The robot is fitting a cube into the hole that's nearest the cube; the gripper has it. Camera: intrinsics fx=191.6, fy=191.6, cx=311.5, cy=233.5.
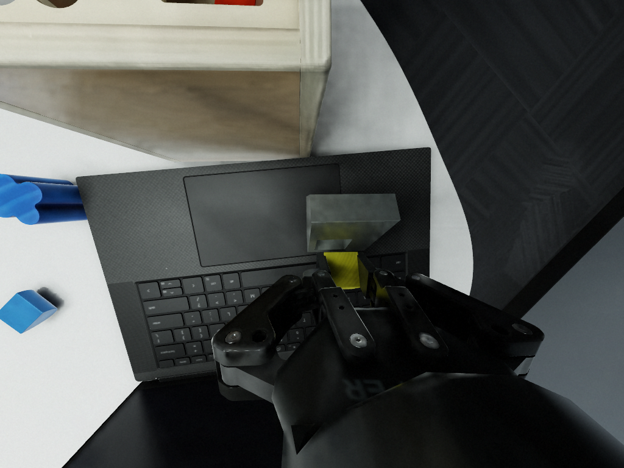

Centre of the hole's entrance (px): (332, 245)
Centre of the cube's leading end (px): (337, 255)
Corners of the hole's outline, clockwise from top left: (317, 240), (352, 239), (344, 249), (314, 250)
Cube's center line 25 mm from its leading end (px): (339, 283)
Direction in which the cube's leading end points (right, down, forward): [-0.02, -0.95, 0.31]
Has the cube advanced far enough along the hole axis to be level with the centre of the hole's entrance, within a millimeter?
No
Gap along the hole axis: 0.88 cm
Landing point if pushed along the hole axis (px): (337, 246)
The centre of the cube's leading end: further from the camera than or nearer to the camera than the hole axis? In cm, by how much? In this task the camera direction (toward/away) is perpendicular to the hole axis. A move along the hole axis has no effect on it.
Hard to tell from this view: somewhere between 0.50 cm nearer and 0.90 cm further. I'd look again from closer, or from another side.
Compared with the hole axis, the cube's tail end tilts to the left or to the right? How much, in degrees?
Left, 2°
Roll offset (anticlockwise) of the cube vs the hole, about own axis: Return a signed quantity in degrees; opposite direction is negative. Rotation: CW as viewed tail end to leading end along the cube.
1
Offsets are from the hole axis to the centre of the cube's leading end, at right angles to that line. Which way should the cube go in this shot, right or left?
It should go left.
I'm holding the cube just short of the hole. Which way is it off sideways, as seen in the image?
Right.
